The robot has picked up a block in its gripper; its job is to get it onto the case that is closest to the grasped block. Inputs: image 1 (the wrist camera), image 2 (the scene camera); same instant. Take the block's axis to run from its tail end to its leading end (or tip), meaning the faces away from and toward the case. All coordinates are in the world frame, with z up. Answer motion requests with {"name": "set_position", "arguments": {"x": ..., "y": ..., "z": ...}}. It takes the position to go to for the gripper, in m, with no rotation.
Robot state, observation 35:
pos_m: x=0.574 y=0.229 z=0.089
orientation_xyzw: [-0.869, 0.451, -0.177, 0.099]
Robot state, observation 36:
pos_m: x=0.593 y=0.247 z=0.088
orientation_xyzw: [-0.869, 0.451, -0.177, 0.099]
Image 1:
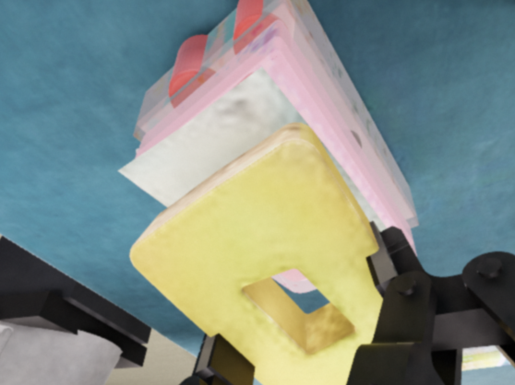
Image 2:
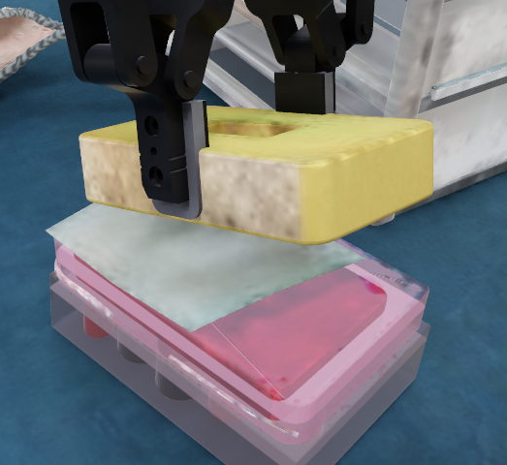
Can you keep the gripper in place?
{"name": "set_position", "arguments": {"x": 0.593, "y": 0.247, "z": 0.088}}
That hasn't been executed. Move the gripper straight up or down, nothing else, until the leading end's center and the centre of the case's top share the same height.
{"name": "set_position", "arguments": {"x": 0.593, "y": 0.247, "z": 0.059}}
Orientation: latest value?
[-0.869, 0.451, -0.177, 0.099]
